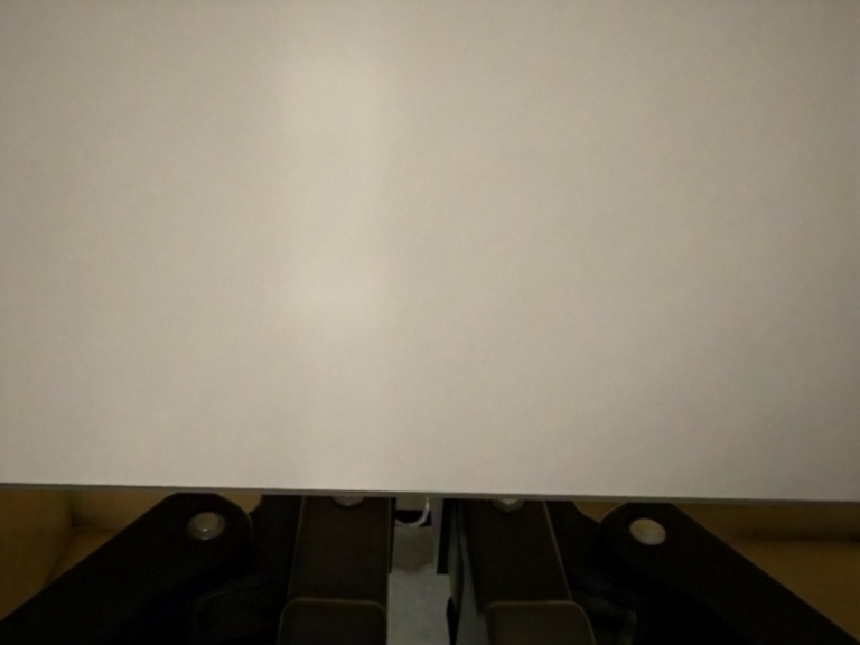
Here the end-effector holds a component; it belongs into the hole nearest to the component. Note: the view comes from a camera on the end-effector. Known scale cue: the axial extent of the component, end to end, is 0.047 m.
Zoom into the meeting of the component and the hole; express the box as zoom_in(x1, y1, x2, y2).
zoom_in(340, 450, 490, 600)
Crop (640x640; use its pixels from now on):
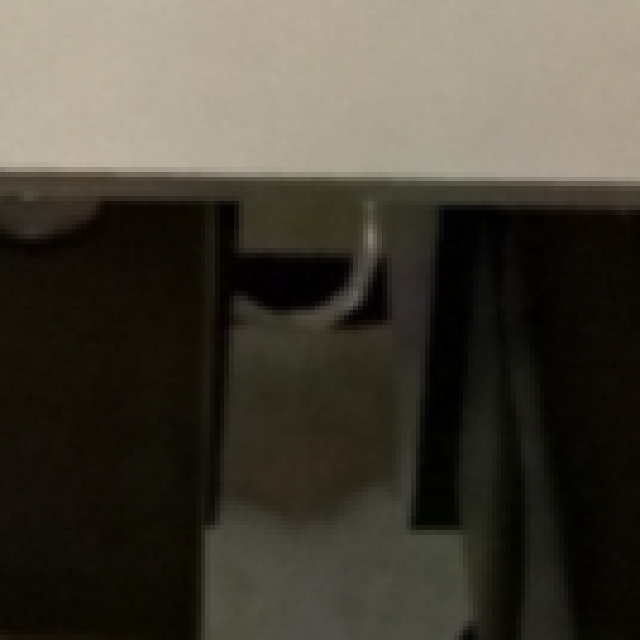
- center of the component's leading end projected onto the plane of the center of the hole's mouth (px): x=267, y=343
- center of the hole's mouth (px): x=268, y=289

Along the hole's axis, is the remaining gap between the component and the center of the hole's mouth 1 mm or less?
yes
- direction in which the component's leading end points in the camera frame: [-0.07, 0.97, 0.24]
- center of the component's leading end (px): x=268, y=333

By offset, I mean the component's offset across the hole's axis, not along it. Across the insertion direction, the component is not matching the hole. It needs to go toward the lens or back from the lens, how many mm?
Back from the lens, 4.2 mm.

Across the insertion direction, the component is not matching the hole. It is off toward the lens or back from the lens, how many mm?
Toward the lens, 4.2 mm.

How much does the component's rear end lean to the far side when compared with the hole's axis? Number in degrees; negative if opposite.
+8

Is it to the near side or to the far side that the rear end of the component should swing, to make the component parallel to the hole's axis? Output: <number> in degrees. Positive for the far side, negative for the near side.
-8
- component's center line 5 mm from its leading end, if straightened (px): x=275, y=238
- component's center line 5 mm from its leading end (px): x=275, y=230
